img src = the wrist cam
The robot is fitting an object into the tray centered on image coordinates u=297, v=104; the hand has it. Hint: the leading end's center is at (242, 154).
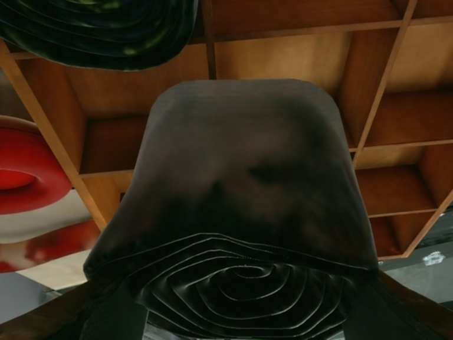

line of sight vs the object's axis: 45°
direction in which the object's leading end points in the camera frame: [0.03, -0.74, 0.67]
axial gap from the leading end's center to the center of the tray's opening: 33 mm
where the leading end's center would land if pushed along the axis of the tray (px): (234, 103)
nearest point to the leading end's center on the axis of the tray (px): (312, 154)
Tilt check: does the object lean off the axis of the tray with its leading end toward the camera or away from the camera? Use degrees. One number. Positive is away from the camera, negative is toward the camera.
7
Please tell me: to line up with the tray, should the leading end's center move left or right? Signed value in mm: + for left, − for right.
-31
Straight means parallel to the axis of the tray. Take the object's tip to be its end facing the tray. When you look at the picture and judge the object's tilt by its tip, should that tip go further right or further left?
The tip should go further left.
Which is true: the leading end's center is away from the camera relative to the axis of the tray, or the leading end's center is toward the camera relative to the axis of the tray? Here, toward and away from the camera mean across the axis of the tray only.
toward
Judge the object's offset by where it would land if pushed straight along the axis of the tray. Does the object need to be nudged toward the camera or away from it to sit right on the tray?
Away from it
